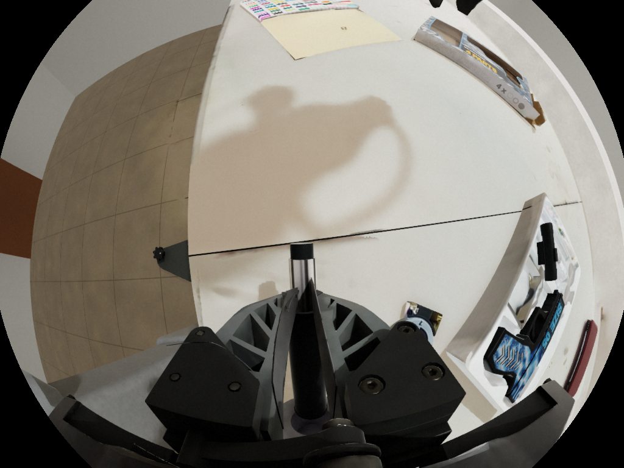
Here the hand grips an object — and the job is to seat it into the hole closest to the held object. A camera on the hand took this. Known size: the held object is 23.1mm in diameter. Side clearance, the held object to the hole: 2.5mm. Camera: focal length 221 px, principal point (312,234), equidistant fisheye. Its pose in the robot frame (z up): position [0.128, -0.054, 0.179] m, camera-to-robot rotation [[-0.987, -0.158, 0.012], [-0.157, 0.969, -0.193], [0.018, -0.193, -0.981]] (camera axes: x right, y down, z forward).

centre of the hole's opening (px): (311,420)
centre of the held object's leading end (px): (310,408)
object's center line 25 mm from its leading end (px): (309,384)
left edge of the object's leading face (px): (294,409)
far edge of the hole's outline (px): (310,406)
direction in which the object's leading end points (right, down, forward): [0.04, 1.00, 0.02]
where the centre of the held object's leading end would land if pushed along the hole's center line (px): (310,409)
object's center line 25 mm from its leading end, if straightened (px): (309,384)
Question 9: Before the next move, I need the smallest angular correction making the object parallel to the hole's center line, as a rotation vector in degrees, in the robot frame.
[-2, 0, 0]
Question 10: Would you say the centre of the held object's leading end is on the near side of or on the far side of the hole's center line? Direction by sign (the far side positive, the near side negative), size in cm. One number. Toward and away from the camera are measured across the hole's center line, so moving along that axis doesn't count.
1.1
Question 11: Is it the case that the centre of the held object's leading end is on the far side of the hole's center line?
yes
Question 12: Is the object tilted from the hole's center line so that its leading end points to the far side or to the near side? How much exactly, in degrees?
2° to the near side
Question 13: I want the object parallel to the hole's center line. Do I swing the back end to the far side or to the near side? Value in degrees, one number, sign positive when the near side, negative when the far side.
2
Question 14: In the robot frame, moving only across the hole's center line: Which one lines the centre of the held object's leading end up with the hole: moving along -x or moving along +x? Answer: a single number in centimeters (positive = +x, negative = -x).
-0.1
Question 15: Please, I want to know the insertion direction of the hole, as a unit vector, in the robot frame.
[-0.19, 0.95, -0.25]
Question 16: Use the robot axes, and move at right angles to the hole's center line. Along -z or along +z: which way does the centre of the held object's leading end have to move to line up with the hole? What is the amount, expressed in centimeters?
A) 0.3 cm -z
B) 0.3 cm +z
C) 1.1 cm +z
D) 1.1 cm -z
C
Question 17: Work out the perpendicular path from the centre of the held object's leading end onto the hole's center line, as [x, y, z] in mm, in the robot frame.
[-0.9, 2.5, 10.6]
